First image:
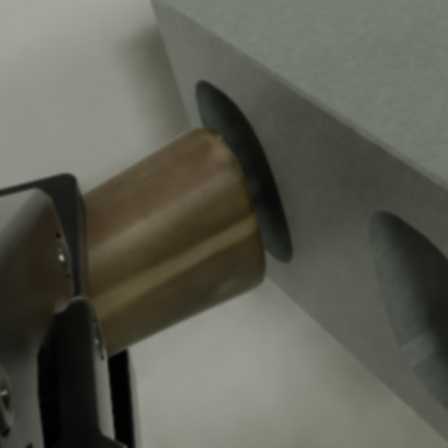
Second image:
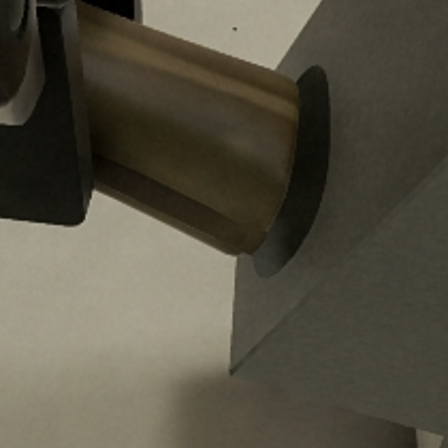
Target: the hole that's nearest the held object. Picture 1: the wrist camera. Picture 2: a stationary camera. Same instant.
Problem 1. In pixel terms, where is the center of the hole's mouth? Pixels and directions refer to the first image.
(243, 173)
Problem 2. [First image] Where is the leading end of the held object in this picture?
(234, 204)
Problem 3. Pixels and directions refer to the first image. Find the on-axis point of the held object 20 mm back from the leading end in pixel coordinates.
(137, 255)
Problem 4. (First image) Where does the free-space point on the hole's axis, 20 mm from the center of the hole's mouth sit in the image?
(148, 228)
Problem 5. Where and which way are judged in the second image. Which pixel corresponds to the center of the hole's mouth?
(288, 170)
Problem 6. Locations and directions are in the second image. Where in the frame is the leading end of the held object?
(270, 169)
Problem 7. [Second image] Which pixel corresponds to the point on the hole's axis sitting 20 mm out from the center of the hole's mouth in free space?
(175, 131)
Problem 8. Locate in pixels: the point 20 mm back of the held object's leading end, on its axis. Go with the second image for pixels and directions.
(155, 121)
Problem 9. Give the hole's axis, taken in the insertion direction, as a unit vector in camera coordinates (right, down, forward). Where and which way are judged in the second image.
[0.93, 0.29, 0.21]
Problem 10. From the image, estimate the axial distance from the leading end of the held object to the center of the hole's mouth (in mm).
4 mm
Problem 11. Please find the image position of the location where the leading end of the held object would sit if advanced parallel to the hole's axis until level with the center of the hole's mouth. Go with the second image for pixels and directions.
(294, 177)
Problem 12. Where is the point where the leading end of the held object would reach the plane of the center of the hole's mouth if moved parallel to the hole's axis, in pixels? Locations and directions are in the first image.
(254, 193)
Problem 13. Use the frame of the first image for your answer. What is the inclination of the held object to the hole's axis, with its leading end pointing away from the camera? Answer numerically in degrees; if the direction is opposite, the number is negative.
+3
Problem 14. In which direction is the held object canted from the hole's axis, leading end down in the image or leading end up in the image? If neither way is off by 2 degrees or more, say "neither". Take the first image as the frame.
down
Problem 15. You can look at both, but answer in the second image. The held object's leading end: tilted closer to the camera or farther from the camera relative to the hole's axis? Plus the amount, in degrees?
closer, 2 degrees
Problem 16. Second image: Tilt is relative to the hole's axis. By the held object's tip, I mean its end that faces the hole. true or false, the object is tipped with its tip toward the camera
true
